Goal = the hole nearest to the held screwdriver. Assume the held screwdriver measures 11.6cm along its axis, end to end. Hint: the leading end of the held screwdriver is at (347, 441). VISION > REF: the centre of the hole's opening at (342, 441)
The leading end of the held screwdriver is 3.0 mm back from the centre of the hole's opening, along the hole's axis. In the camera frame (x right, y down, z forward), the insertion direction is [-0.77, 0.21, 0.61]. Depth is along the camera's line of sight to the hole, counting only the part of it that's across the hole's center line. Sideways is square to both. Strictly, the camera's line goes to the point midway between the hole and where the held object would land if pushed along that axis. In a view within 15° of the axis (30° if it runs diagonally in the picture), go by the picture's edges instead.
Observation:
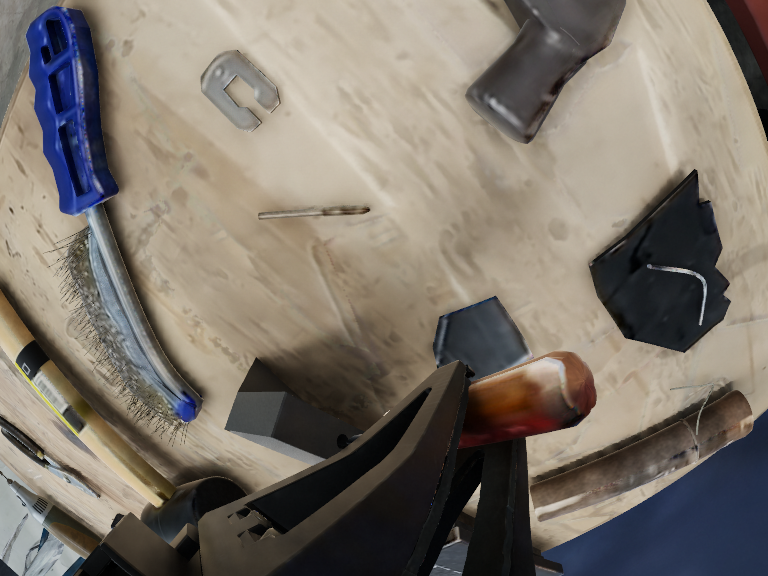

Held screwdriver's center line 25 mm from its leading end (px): (374, 437)
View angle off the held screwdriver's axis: 25 deg
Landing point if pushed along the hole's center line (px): (342, 441)

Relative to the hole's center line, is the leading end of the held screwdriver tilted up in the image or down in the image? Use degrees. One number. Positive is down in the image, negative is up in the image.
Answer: 6

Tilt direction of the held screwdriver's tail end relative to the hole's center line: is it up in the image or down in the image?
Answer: Up

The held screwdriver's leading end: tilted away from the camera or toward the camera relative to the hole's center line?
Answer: Away

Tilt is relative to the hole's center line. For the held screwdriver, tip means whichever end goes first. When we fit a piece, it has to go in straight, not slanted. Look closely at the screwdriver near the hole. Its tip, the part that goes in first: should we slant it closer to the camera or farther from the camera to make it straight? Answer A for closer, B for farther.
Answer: A
